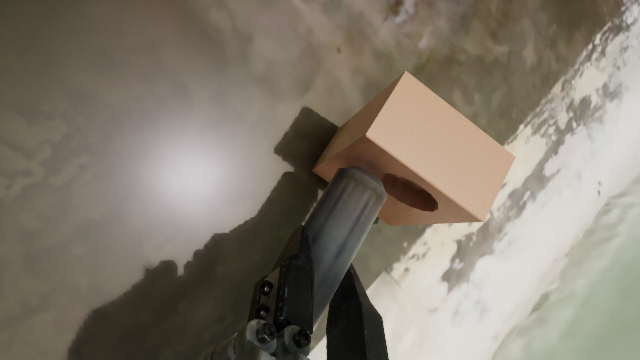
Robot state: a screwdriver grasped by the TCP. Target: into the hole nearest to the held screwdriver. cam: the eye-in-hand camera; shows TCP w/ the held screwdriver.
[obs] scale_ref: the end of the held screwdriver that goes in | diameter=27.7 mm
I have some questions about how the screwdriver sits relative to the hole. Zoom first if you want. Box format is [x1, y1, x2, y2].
[260, 50, 510, 300]
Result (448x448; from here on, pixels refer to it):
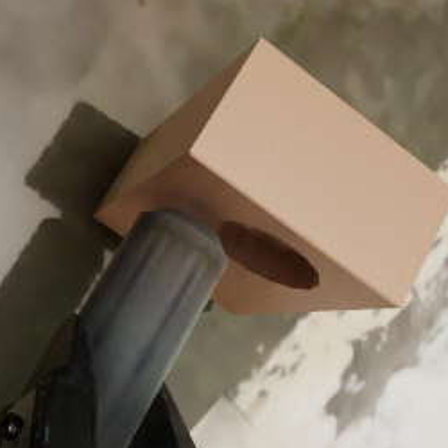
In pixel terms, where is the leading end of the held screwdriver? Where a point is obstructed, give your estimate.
(190, 227)
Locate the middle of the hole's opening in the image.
(262, 256)
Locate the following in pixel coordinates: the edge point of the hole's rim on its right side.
(317, 287)
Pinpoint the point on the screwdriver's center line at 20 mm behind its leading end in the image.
(152, 289)
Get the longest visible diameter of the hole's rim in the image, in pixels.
123
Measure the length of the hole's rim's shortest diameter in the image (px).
41
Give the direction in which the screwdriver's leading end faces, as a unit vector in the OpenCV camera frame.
[0.52, -0.81, 0.26]
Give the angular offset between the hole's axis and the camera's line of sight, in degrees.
70
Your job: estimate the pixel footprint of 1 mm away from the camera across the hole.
1.3
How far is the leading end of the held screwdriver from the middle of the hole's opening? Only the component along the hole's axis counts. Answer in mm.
2.6 mm
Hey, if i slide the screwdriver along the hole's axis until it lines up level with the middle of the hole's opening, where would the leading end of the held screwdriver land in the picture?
(194, 220)
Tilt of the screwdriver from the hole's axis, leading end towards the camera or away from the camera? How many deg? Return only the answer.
0°
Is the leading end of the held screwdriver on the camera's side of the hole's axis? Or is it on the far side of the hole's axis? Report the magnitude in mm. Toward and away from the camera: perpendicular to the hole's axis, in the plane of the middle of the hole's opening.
1.6 mm to the far side
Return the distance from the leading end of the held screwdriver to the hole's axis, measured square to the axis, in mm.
20.3
